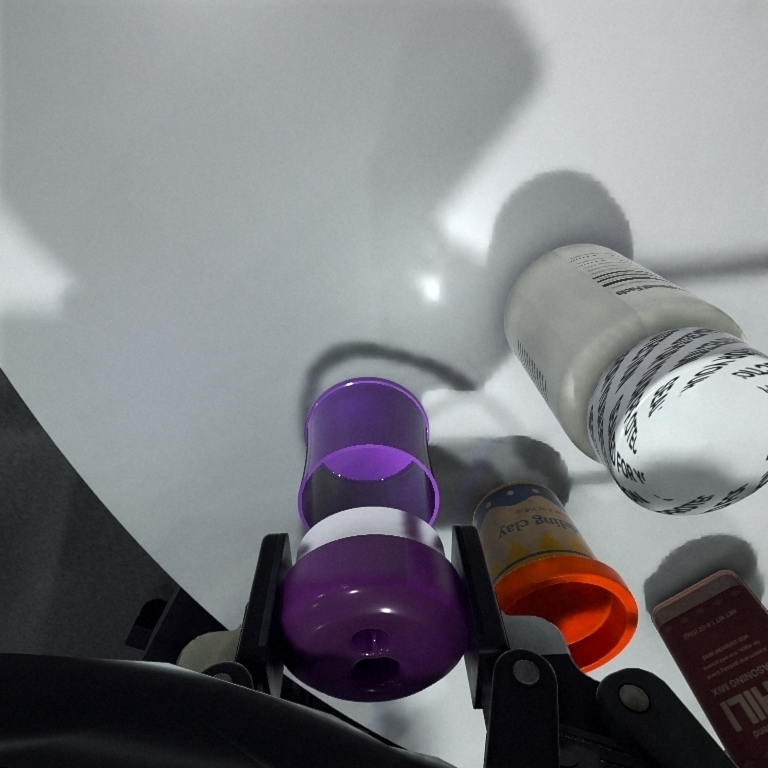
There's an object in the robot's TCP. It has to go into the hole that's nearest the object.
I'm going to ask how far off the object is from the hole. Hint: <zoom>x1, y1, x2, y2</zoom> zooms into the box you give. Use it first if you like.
<zoom>210, 370, 560, 720</zoom>
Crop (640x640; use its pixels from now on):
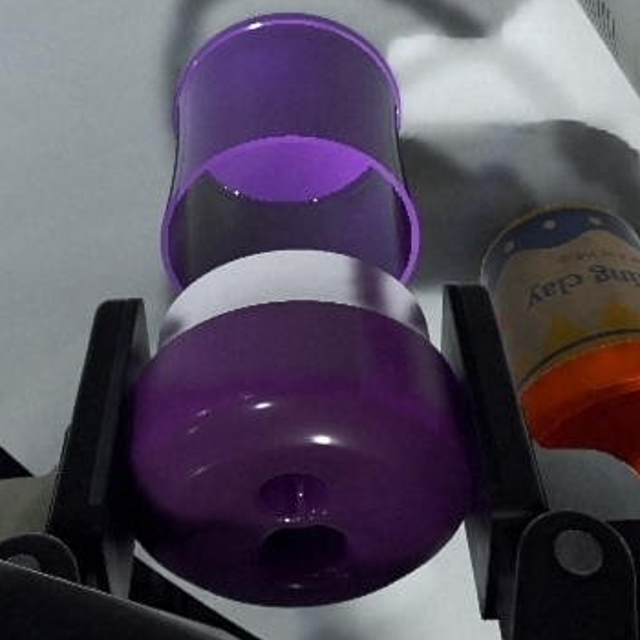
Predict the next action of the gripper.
Swing the object's rear end 5° toward the viewer, pivoting on its leading end. Then push it straight in.
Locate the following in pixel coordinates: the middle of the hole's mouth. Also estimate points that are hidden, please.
[290, 245]
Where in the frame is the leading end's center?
[294, 348]
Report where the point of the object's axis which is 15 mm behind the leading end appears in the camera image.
[296, 438]
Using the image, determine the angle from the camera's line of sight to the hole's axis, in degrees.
39
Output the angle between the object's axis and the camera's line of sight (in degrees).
50
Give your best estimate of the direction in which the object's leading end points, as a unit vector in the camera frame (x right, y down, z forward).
[-0.04, -0.52, 0.85]
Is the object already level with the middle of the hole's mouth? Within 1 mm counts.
no
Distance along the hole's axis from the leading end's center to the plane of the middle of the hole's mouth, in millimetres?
23.1 mm
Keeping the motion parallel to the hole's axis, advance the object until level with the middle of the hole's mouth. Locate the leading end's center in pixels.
[291, 247]
